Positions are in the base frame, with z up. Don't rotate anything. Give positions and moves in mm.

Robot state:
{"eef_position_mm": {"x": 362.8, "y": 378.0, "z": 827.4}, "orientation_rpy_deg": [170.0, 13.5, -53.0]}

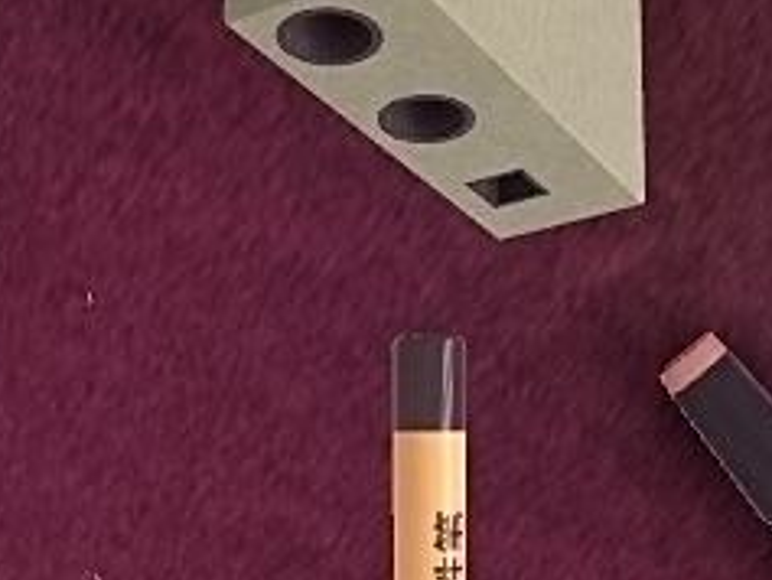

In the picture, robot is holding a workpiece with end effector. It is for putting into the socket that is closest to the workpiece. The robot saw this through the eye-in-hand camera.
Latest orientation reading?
[170.0, 13.5, -53.0]
